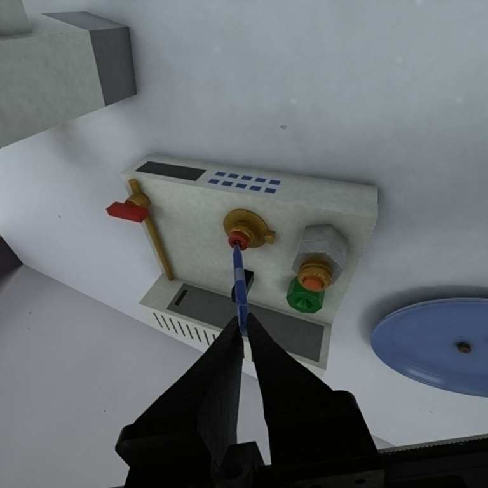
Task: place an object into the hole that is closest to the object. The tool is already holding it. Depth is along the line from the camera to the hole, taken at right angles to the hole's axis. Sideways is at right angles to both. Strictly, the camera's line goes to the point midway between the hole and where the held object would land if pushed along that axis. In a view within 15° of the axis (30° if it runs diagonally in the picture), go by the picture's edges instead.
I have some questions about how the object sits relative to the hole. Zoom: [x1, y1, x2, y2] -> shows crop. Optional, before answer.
[180, 190, 280, 290]
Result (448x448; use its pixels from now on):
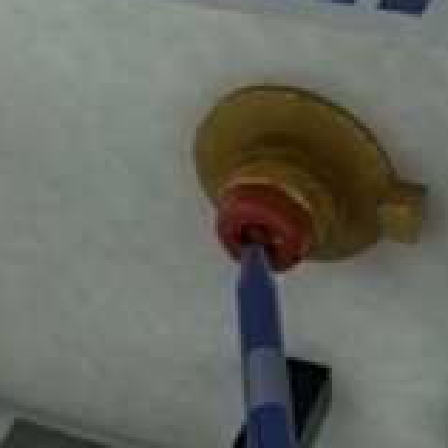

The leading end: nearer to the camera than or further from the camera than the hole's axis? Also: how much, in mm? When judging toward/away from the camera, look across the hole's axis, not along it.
0 mm

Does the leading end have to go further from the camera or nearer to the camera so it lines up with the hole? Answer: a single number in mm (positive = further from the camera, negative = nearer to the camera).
0

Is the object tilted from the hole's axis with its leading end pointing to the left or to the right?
Left

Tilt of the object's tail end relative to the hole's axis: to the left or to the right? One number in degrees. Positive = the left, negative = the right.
-23

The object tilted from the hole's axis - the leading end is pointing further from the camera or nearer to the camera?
Further

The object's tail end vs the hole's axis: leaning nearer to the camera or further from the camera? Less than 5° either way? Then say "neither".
Nearer
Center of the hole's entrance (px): x=255, y=243
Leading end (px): x=253, y=249
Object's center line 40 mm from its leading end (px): x=268, y=416
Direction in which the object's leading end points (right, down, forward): [-0.09, -0.67, 0.73]
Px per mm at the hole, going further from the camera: 3.4
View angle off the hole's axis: 49°
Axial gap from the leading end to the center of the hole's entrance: 2 mm
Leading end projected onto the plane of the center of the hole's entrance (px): x=256, y=242
